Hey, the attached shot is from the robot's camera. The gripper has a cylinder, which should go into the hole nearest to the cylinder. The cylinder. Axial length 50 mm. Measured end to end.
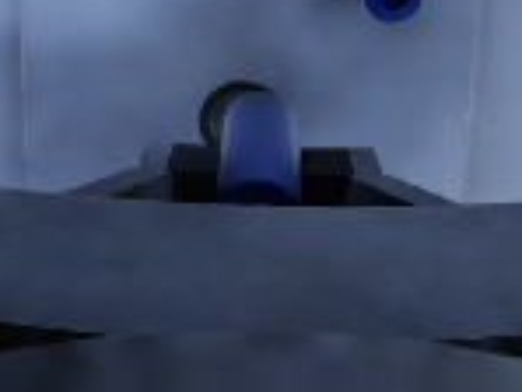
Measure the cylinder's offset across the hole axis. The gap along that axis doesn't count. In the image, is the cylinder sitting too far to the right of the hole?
Yes
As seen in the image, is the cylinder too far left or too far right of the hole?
Too far right
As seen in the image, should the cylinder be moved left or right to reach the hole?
Left
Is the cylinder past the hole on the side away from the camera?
No
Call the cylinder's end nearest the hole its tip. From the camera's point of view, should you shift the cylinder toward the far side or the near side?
The far side
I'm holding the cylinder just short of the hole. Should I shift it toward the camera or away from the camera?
I should shift it away from the camera.
